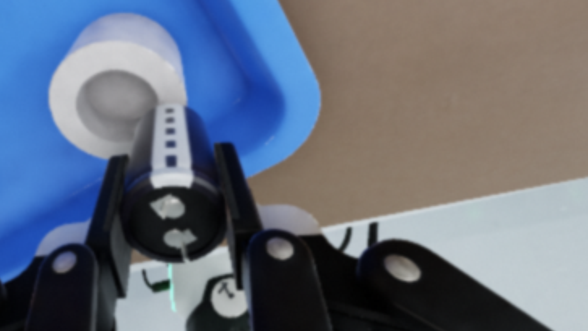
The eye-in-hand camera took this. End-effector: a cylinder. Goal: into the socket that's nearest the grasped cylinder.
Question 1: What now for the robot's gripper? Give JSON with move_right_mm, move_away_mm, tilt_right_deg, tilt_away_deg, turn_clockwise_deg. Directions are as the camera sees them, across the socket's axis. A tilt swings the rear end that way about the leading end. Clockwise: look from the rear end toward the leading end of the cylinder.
{"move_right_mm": -23.3, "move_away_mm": -6.8, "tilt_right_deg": 2, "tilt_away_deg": 9, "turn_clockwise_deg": 0}
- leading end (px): [171, 136]
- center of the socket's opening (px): [118, 108]
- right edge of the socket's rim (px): [159, 111]
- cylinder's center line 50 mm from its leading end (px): [173, 218]
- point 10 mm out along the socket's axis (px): [115, 121]
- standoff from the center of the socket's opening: 8.3 mm
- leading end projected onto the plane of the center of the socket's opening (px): [170, 125]
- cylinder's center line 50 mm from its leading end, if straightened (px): [176, 240]
